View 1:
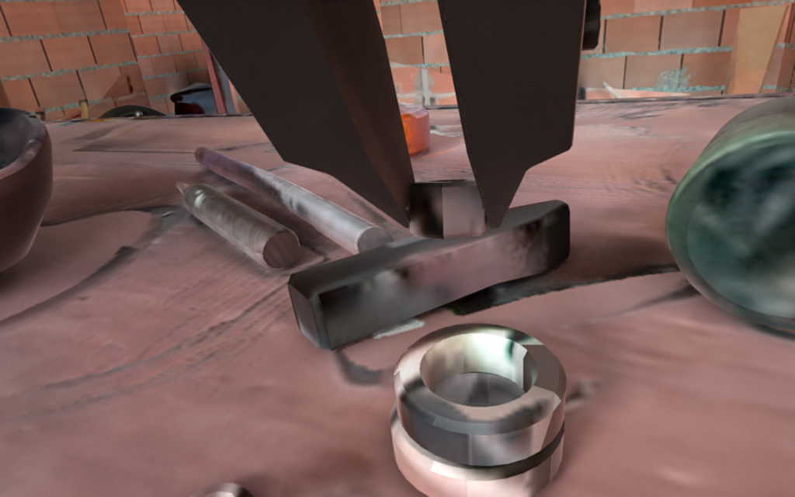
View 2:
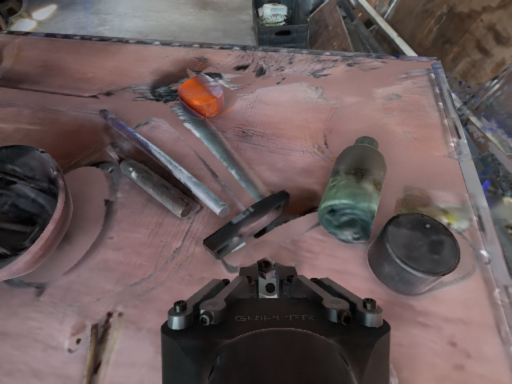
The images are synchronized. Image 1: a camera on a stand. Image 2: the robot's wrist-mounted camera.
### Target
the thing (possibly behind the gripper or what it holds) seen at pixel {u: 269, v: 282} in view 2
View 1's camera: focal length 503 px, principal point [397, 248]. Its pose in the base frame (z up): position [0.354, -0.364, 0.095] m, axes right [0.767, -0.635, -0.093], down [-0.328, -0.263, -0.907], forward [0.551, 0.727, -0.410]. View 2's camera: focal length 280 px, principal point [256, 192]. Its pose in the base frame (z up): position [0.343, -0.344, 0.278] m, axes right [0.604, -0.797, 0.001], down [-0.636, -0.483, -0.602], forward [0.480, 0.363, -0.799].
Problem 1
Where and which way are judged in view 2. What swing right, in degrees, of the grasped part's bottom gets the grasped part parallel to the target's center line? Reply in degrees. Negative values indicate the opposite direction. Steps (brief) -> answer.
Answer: Bottom at [265, 272]
10 mm back along its center line: [265, 264]
If it were straight, that would be at [266, 267]
The difference has a component of 0.5 px left
At about 1.27 px/mm, that's 0.5 / 1.27 = 0.4 mm
Its upper end leans asin(0.4 / 10) = 2° that way, so its bottom points right
Final answer: -2
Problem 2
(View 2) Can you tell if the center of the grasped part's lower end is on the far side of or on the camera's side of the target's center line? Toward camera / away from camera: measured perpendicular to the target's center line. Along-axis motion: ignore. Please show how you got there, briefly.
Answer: View 2: bottom at [265, 272], target at [269, 282]
View 1: bottom at [449, 233], target at [477, 366]
Let g be the gap along the axis, d the offset away from view 2's camera, and s the offset to the right in view 2
s ≈ -3.6 mm
In view 2 it looks 7.3 mm out along the axis: 0.33 g + 0.94 d + 0.02 s = 7.3
In view 1 it looks 24.8 mm out along the axis: 0.79 g + 0.6 d - 0.14 s = 24.8
Solving: g = 33.8 mm, d = -4.0 mm
Final answer: Camera's side
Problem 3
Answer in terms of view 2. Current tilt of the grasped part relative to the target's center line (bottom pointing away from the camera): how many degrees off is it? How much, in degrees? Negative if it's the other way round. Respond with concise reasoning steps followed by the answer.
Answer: Bottom at [265, 272]
10 mm back along its center line: [265, 264]
If it were straight, that would be at [266, 267]
The difference has a component of 3.0 px away from the camera
At about 1.21 px/mm, that's 3.0 / 1.21 = 2.5 mm
Its upper end leans asin(2.5 / 10) = 14° that way, so its bottom points towards the camera
Final answer: -14
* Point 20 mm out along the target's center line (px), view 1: [475, 288]
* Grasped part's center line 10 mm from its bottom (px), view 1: [448, 180]
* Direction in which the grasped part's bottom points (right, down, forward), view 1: [0.04, 0.98, 0.17]
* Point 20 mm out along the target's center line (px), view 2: [269, 274]
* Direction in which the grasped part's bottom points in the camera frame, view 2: [0.01, 0.79, 0.62]
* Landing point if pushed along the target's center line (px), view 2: [264, 286]
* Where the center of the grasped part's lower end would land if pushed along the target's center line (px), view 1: [457, 375]
